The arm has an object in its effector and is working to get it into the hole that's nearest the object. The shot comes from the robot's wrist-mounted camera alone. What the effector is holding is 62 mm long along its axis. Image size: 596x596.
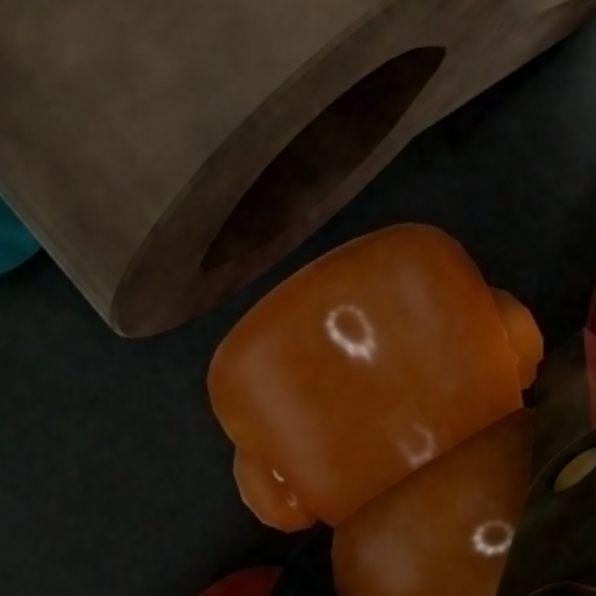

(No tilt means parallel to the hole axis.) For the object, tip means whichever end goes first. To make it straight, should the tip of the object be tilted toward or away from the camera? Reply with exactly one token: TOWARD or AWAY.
TOWARD
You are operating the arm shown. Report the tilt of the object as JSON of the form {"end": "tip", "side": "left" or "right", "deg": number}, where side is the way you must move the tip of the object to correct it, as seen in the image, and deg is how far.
{"end": "tip", "side": "left", "deg": 8}
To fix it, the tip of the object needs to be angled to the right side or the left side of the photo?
It needs to be angled to the left side.
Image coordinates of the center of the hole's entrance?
(323, 161)
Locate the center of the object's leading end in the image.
(309, 292)
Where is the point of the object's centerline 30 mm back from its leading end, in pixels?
(451, 505)
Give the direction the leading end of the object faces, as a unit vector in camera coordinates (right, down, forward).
[-0.51, -0.78, 0.36]
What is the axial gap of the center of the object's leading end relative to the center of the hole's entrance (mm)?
11.2 mm
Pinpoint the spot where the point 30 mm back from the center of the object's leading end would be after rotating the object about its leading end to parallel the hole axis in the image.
(480, 481)
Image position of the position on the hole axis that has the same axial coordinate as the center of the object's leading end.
(384, 224)
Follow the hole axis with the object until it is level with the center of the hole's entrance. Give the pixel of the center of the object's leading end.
(249, 227)
